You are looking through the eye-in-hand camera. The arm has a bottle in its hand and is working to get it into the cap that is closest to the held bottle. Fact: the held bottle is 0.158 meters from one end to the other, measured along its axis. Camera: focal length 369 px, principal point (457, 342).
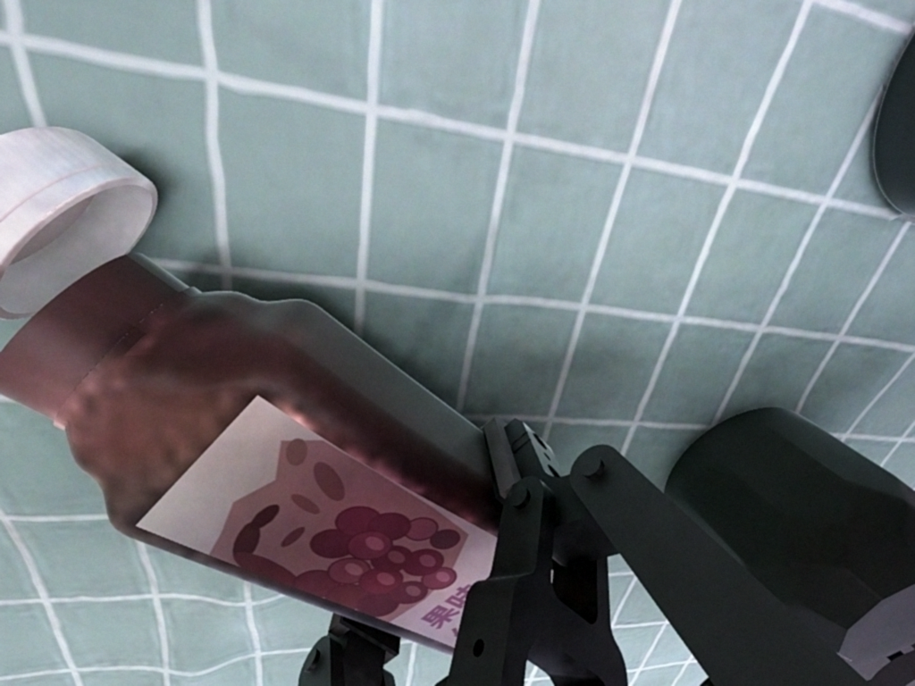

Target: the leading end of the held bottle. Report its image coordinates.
(77, 317)
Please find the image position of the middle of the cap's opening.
(85, 248)
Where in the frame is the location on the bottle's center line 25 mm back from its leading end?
(194, 384)
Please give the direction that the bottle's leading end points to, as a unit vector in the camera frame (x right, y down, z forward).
[-0.69, -0.60, -0.41]
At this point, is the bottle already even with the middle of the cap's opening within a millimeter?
no
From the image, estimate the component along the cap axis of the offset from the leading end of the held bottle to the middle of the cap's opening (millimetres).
9.6
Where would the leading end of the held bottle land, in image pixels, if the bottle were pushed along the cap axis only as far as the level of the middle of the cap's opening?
(24, 287)
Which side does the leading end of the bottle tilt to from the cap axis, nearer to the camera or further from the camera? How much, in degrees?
1.3° nearer
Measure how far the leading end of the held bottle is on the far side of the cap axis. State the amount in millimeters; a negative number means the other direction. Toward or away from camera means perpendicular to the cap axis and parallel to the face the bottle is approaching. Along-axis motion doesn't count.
-4.6
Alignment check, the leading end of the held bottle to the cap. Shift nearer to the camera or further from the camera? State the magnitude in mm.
4.6 mm further
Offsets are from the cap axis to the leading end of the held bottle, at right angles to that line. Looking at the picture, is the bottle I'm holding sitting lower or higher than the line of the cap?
lower
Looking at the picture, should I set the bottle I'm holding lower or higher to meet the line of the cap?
higher
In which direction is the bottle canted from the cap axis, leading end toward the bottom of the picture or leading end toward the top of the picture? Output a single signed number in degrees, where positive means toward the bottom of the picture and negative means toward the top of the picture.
-0.3
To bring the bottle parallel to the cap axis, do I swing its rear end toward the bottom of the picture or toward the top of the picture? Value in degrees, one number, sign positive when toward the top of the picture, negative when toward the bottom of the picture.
+0.3
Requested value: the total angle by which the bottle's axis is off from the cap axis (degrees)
1.4
